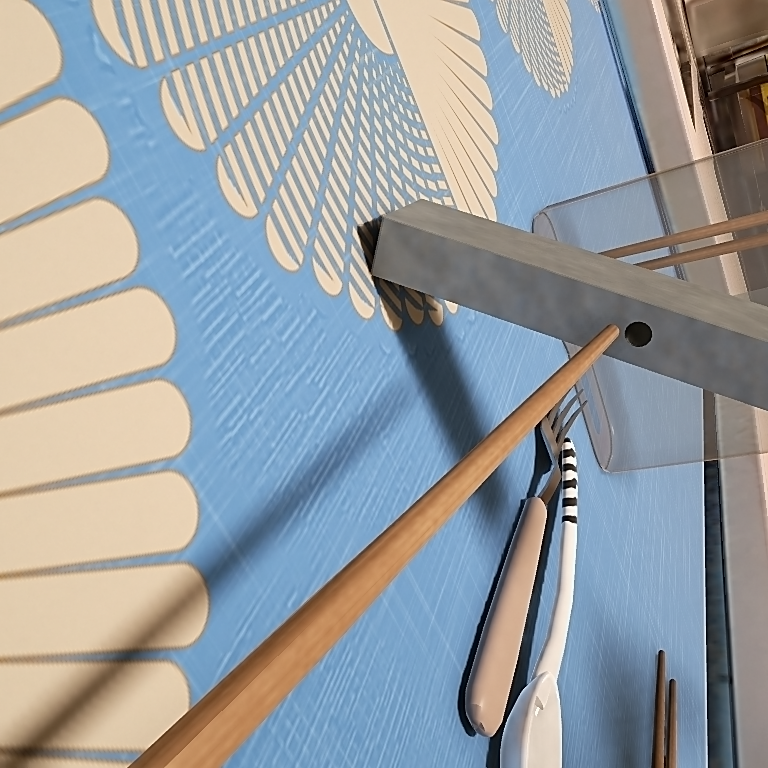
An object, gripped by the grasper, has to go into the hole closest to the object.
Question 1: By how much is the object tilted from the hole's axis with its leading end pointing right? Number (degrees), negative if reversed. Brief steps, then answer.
Leading end at (613, 329)
50 mm back along its center line: (533, 409)
If it were straight, that would be at (579, 402)
The difference has a component of 40.7 px left
At about 5.05 px/mm, that's 40.7 / 5.05 = 8.1 mm
Its back end leans asin(8.1 / 50) = 9° that way, so its leading end points right
Answer: 9
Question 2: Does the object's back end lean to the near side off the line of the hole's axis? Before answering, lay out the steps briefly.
Leading end at (613, 329)
50 mm back along its center line: (533, 409)
If it were straight, that would be at (579, 402)
The difference has a component of 25.0 px to the far side
At about 4.51 px/mm, that's 25.0 / 4.51 = 5.5 mm
Its back end leans asin(5.5 / 50) = 6° that way, so its leading end points to the near side
Answer: no
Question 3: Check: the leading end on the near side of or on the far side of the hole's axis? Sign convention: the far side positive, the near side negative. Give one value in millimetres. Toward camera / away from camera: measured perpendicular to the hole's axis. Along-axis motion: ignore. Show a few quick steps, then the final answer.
Leading end at (613, 329), hole at (638, 334)
Gap along the axis ≈ 4.2 mm
Pushed straight in, it lands at (615, 325)
Its miss has a component of 0.8 px to the near side
Scale that way ≈ 3.79 px/mm
Offset = 0.8 / 3.79 = 0.2 mm
Answer: -0.2
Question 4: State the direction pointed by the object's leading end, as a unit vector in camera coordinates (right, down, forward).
[0.54, -0.38, 0.76]
